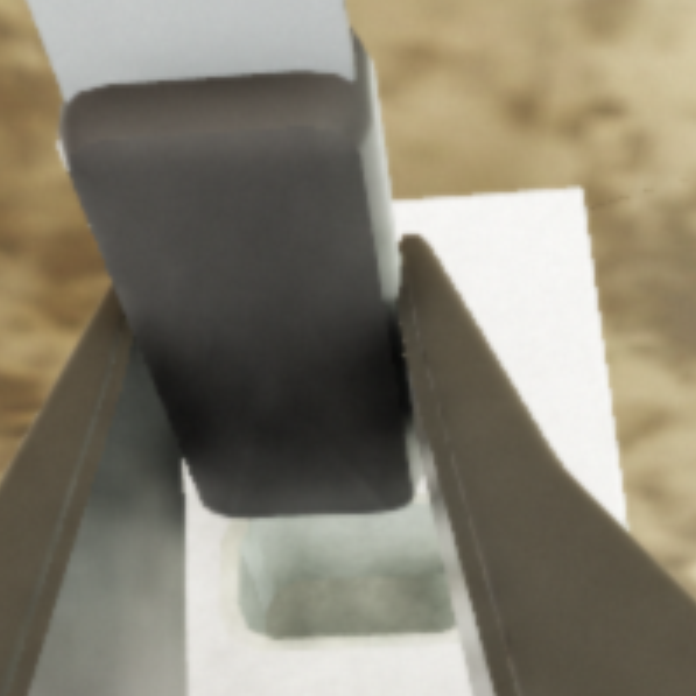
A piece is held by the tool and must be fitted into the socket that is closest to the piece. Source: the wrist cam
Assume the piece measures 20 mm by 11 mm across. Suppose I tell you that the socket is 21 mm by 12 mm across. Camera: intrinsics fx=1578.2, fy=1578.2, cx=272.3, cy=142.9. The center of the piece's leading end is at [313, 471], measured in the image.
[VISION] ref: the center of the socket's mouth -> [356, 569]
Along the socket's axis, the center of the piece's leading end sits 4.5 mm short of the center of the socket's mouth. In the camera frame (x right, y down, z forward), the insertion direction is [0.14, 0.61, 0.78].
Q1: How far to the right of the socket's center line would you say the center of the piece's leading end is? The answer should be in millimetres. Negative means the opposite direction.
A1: -1.5
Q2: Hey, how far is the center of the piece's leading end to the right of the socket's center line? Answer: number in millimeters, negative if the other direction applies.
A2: -1.5
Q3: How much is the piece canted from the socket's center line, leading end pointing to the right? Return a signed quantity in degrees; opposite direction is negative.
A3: 0
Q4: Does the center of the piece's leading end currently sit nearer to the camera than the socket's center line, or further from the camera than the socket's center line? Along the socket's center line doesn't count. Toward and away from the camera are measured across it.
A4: further
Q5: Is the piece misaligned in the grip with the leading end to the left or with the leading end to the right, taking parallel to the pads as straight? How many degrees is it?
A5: 0 deg
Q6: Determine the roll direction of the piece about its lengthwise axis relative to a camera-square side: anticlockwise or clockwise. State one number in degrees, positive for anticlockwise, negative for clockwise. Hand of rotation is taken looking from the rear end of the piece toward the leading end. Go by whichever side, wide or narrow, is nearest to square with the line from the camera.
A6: -14
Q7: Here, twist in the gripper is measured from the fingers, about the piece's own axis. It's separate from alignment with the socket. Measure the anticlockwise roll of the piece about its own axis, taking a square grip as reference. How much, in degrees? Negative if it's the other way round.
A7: -6
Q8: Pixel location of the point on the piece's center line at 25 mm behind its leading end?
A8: [274, 326]
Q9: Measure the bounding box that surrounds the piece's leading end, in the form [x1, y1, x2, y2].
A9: [212, 420, 414, 525]
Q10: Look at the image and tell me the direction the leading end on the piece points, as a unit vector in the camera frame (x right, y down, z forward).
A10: [0.14, 0.61, 0.78]
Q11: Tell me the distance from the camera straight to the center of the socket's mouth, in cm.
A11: 14.4 cm
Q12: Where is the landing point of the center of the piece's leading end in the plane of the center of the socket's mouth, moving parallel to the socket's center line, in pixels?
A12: [319, 494]
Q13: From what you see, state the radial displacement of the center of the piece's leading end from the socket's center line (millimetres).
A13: 8.1 mm
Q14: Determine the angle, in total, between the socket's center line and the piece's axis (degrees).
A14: 0 deg
